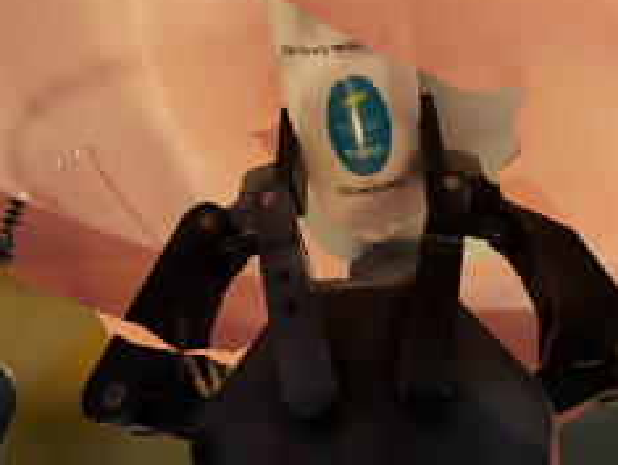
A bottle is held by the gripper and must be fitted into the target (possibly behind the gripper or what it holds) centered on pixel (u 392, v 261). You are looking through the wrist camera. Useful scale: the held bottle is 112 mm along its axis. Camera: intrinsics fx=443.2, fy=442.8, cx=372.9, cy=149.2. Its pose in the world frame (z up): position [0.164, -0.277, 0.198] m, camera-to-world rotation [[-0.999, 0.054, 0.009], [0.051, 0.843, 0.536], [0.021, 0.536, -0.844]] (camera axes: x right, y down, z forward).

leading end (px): (376, 225)
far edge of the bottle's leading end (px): (371, 211)
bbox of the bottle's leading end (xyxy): [356, 210, 396, 241]
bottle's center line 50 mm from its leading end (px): (360, 137)
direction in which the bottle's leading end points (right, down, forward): [0.13, 0.77, 0.63]
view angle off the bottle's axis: 41°
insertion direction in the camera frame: [0.29, 0.80, 0.52]
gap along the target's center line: 26.2 mm
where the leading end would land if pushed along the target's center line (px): (392, 264)
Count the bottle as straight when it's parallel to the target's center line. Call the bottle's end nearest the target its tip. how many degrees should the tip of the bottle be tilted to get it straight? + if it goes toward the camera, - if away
+9°
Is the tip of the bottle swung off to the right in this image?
No.
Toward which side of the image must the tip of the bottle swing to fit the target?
Right
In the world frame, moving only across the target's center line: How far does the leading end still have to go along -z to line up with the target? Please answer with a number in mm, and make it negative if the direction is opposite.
2.0
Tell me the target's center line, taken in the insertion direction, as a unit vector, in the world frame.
[-0.24, 0.97, 0.00]
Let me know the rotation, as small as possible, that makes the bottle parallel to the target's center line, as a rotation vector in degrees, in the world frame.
[6, 2, 9]
